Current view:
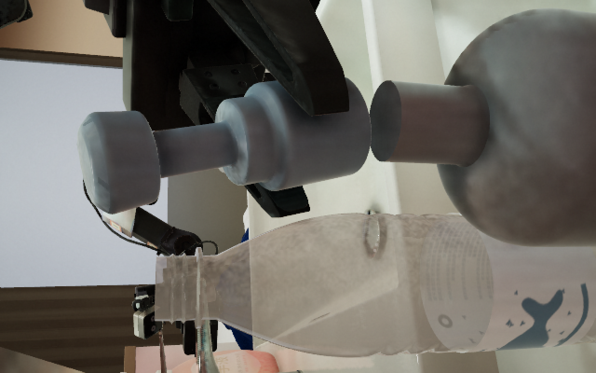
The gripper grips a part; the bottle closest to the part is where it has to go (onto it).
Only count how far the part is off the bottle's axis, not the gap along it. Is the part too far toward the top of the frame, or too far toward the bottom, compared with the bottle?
Too far toward the bottom
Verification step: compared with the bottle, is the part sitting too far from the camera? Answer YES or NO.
YES
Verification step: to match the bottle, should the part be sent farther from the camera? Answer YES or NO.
NO
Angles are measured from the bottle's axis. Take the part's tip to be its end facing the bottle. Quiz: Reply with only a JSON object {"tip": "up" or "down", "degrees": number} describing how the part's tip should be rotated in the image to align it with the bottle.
{"tip": "down", "degrees": 10}
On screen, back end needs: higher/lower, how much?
Higher, 10°
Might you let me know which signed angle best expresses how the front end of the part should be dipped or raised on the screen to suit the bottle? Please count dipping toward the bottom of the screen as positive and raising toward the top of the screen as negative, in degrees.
+10°
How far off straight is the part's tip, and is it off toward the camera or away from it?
15°, away from the camera
